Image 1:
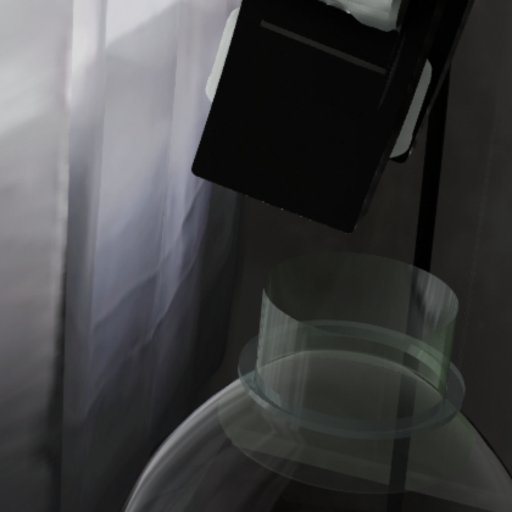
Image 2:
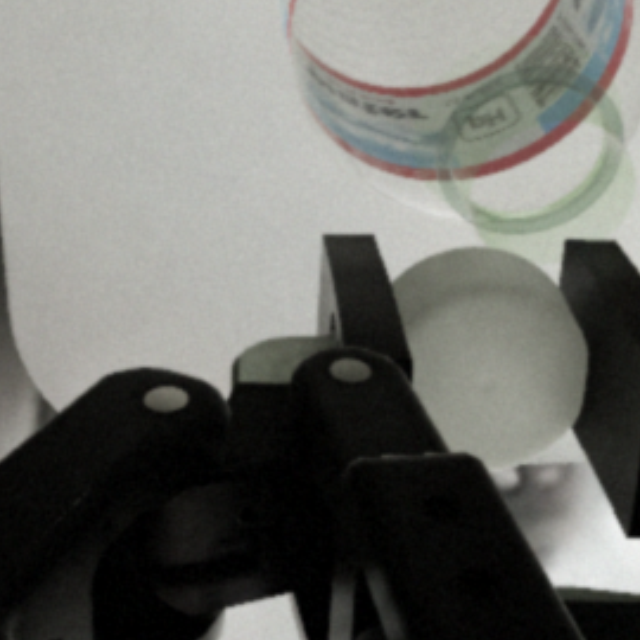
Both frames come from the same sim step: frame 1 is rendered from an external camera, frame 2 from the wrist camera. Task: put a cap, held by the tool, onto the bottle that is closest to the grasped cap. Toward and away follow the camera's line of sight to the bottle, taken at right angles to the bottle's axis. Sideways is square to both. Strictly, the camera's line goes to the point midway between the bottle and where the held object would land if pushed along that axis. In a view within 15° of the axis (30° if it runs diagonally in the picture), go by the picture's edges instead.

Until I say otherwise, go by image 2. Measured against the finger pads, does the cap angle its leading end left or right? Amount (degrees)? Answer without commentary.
0 degrees

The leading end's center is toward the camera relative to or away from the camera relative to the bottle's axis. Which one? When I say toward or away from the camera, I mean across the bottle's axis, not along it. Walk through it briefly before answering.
Image 2: leading end at (468, 342), bottle at (531, 156)
Image 1: leading end at (306, 114), bottle at (350, 369)
Let g be the gap along the axis, d the offset away from image 2's camera, and s the offset to the right in image 2
s ≈ -18.4 mm
In image 2 it looks 18.1 mm out along the axis: 0.57 g + 0.82 d + 0.07 s = 18.1
In image 1 it looks 32.6 mm out along the axis: 0.88 g - 0.14 d - 0.46 s = 32.6
Solving: g = 28.1 mm, d = 4.1 mm
Answer: away

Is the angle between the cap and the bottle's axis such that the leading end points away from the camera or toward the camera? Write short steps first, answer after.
If it were straight, the cap would be seen about 41° from end-on
It's seen about 30° from end-on
Its back end leans 41 - 30 = 11° toward the camera, so its leading end points away from the camera
Answer: away

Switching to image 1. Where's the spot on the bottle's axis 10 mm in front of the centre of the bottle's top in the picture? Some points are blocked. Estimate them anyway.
(358, 299)

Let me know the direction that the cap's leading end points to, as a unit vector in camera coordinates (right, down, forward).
[-0.21, 0.90, 0.39]

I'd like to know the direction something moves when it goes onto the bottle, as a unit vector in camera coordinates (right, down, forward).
[-0.01, 0.93, 0.37]

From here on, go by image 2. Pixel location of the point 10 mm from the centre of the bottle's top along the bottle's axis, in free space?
(550, 191)

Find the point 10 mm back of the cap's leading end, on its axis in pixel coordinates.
(483, 379)

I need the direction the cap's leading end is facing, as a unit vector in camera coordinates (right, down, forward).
[-0.03, -0.33, 0.94]

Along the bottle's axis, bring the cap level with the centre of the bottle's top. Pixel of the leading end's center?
(427, 225)

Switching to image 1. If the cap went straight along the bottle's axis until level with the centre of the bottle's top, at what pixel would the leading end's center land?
(289, 304)

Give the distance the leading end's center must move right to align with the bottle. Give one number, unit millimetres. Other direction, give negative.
8.8

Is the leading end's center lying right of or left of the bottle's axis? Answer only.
left
